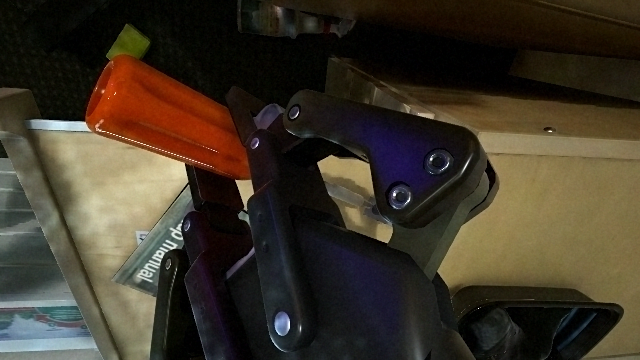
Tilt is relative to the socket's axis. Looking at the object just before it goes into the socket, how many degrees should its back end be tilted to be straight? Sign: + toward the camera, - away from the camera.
+7.9°
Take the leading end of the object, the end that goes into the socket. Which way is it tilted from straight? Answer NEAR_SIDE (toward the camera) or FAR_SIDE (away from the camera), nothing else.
NEAR_SIDE
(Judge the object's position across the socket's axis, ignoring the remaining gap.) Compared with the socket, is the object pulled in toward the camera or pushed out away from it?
Pulled in
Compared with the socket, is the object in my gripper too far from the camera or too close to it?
It's too close to the camera.
